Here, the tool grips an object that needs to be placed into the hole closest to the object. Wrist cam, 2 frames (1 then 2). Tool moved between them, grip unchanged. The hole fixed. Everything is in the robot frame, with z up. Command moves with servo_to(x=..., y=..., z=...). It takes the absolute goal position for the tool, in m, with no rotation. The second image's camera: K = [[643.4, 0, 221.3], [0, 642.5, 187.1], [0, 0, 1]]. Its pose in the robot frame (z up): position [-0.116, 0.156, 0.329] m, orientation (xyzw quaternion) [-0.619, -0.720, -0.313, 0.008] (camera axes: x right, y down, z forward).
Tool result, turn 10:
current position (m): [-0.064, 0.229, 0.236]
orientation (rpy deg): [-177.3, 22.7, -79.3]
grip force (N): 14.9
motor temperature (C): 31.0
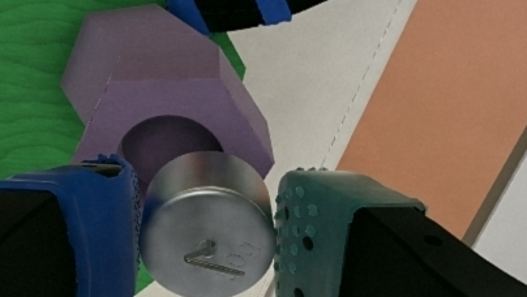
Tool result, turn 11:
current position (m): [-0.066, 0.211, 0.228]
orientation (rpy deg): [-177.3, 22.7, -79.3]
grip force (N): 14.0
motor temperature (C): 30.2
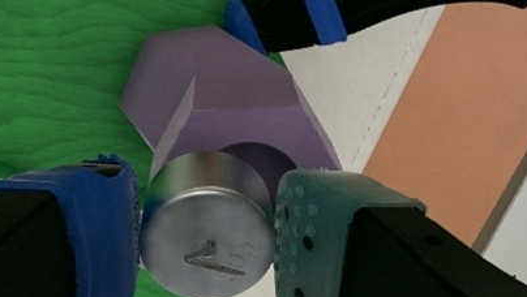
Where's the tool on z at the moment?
0.228
